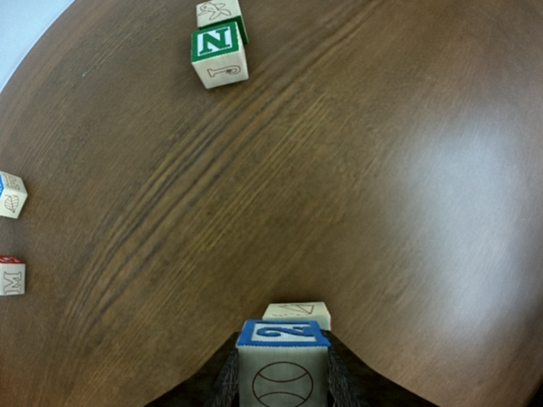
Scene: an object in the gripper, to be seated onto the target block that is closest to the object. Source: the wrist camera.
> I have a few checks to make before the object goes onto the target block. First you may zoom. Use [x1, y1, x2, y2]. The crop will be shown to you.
[200, 207, 400, 407]
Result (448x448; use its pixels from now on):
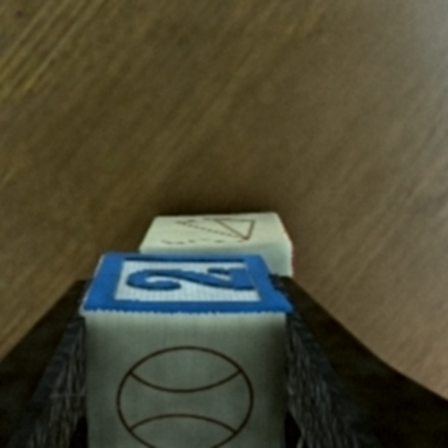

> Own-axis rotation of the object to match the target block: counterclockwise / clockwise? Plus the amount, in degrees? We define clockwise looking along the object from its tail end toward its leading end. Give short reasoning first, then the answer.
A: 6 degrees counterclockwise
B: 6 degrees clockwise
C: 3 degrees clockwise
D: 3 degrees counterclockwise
Across its leading end, its midline runs from x=101, y=322 to x=260, y=324
Matched to the target block, that would run from x=101, y=326 to x=260, y=320
So it's rolled about 3° clockwise
Answer: D

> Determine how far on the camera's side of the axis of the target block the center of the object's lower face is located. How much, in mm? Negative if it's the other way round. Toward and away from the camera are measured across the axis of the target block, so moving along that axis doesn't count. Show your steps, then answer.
Leading end at x=181, y=325, target block at x=216, y=318
Gap along the axis ≈ 2.8 mm
Pushed straight on, it lands at x=182, y=320
Its miss has a component of 4.2 px away from the camera
Scale that way ≈ 4.55 px/mm
Offset = 4.2 / 4.55 = 0.9 mm
Answer: -0.9

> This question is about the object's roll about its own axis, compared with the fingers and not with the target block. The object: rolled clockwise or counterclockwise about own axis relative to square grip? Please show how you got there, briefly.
Across its leading end, its midline runs from x=101, y=322 to x=260, y=324
Square in the fingers, that would run from x=101, y=324 to x=260, y=322
So it's rolled about 2° clockwise
Answer: Clockwise

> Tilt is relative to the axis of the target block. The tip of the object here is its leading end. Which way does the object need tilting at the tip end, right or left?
Right
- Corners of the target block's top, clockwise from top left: x=135, y=248, x=294, y=242, x=292, y=379, x=142, y=383
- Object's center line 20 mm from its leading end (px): x=183, y=372
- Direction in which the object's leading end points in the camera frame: [0.02, 0.17, 0.99]
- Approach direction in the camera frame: [0.10, 0.17, 0.98]
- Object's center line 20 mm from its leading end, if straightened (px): x=172, y=371
